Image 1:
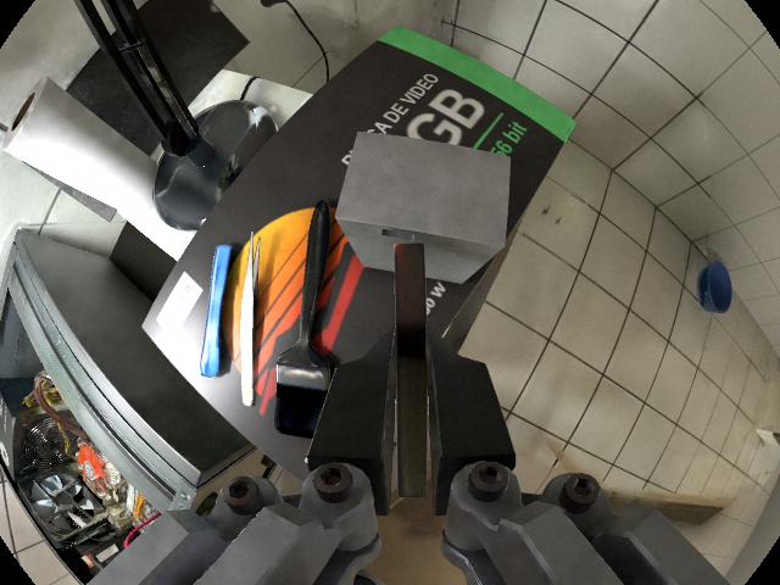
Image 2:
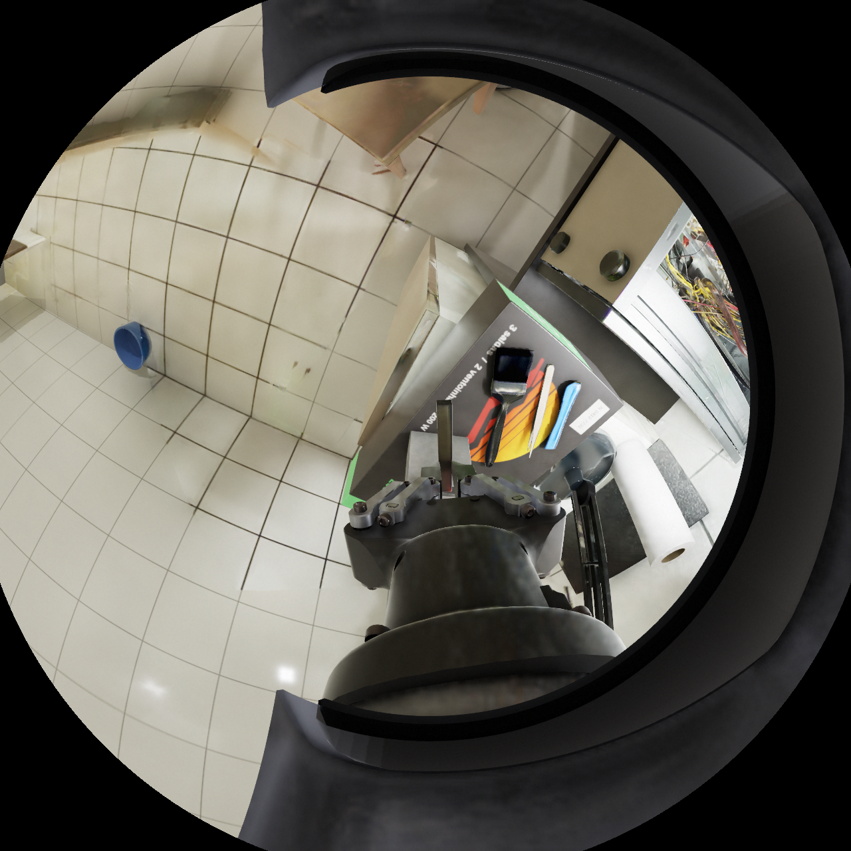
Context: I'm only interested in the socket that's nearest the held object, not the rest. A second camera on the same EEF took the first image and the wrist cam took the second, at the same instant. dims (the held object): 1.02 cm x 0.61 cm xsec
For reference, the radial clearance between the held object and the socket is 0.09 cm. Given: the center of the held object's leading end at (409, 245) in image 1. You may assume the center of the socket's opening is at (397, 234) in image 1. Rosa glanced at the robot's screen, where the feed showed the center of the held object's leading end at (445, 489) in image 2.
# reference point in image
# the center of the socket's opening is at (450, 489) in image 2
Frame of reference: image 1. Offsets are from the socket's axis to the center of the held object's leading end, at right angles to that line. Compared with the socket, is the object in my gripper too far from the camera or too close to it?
It's too close to the camera.

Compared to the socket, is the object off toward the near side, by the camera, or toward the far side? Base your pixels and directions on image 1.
Toward the near side, 3.0 mm.

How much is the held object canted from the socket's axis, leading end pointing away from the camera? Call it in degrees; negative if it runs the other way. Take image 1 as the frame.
0

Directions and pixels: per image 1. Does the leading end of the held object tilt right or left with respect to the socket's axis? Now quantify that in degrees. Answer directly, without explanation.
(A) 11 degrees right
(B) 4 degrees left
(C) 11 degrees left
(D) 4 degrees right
C

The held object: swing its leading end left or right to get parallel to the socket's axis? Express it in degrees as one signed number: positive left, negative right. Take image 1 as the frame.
-11

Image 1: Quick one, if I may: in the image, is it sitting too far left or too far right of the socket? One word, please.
right

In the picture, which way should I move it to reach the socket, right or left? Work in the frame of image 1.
left

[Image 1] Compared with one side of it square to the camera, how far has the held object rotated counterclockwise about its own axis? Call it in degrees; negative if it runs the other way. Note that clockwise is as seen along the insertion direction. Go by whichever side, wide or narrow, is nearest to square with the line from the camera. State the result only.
-1
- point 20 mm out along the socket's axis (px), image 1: (386, 290)
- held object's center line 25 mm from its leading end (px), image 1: (410, 318)
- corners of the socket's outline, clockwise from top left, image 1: (379, 228), (414, 234), (413, 240), (381, 235)
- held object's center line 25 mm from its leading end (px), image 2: (445, 468)
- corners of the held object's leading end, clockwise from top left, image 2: (439, 486), (451, 486), (451, 491), (439, 492)
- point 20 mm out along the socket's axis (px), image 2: (455, 474)
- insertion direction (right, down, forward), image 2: [-0.14, 0.76, 0.64]
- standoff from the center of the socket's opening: 3.8 mm
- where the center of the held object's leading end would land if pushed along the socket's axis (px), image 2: (444, 492)
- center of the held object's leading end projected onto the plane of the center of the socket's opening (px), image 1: (411, 234)

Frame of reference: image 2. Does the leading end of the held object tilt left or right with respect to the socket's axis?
right
